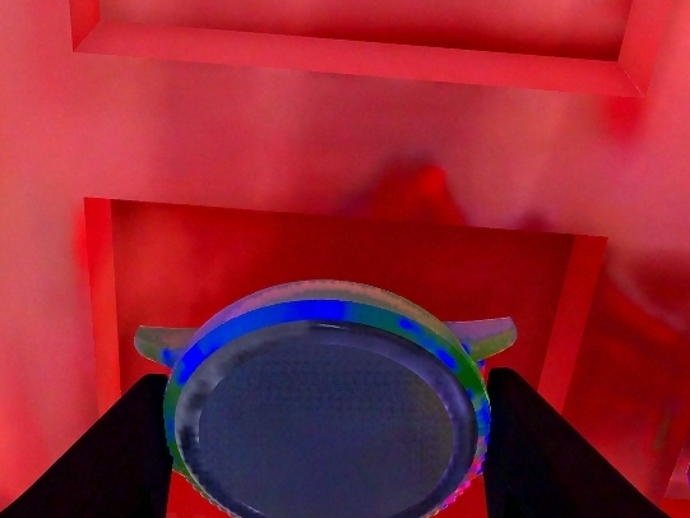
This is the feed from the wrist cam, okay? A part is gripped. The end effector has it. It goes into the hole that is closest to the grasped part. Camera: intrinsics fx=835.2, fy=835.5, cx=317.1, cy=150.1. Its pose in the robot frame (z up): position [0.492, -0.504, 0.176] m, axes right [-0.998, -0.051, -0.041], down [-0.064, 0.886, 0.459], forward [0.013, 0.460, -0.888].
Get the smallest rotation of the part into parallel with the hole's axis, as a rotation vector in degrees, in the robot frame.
[1, 0, 0]
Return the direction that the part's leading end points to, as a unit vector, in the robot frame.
[0.00, -0.02, -1.00]
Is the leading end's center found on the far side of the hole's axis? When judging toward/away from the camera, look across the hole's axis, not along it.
no
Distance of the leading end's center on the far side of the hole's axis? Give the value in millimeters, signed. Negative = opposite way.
-3.3
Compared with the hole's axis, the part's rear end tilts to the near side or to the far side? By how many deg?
1 degree to the far side
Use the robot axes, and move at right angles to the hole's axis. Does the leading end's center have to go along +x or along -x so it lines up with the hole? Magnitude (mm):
0.3 mm -x
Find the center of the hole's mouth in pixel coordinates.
[329, 388]
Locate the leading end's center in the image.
[327, 380]
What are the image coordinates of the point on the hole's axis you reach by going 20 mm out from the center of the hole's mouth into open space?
[324, 504]
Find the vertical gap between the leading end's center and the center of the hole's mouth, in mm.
1.9
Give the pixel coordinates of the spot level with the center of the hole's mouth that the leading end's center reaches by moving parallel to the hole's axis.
[328, 370]
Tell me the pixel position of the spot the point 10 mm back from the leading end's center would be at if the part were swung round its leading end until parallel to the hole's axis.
[325, 434]
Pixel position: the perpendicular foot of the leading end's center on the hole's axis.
[328, 397]
